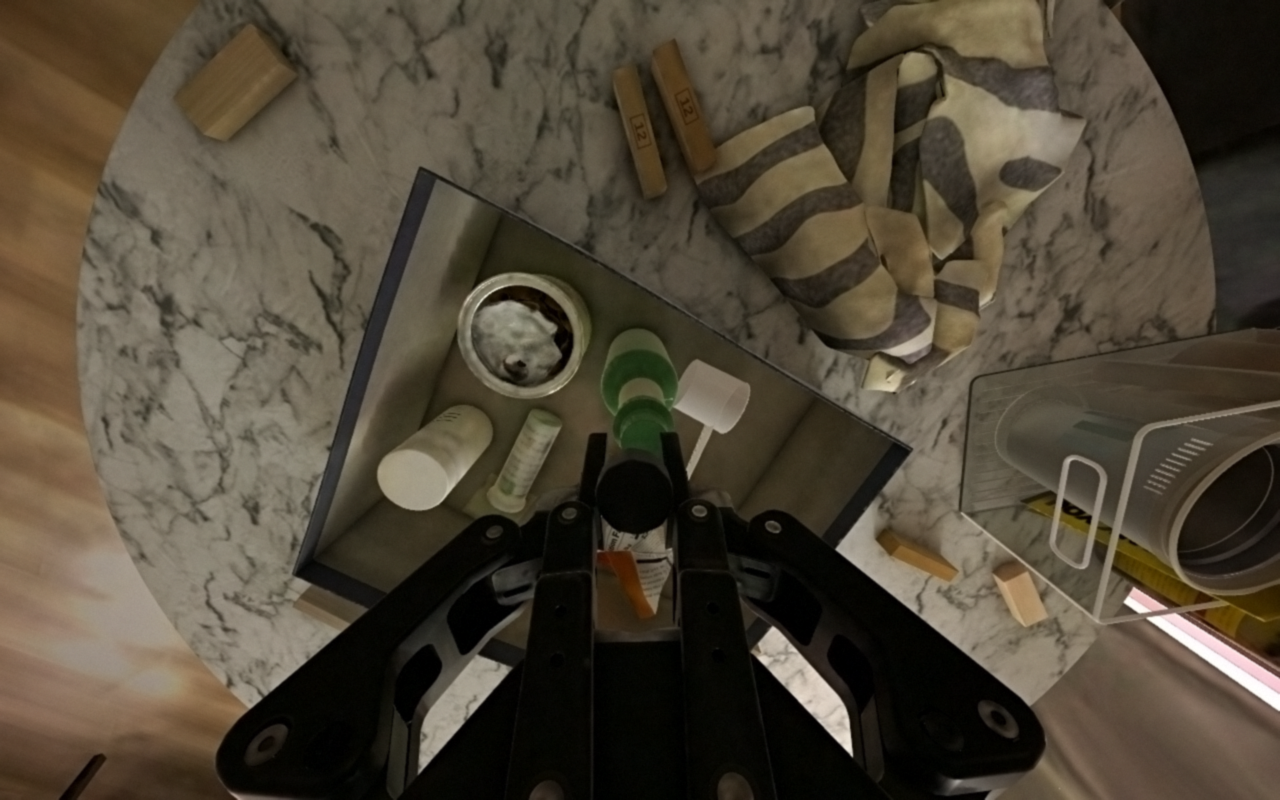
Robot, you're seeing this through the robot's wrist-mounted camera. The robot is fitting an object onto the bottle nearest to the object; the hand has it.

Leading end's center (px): (634, 481)
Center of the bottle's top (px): (644, 442)
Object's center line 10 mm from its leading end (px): (634, 493)
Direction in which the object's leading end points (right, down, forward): [-0.01, -0.13, 0.99]
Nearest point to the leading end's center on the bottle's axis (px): (648, 489)
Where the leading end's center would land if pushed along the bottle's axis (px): (633, 435)
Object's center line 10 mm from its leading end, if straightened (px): (634, 498)
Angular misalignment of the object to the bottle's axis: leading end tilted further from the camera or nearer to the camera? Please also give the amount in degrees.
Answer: Further, 10°
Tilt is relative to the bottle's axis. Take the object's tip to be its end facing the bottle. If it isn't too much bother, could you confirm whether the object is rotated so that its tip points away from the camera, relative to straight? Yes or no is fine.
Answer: Yes
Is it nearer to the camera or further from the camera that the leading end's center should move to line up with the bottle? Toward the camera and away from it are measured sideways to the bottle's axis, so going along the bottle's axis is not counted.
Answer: Further
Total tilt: 10°
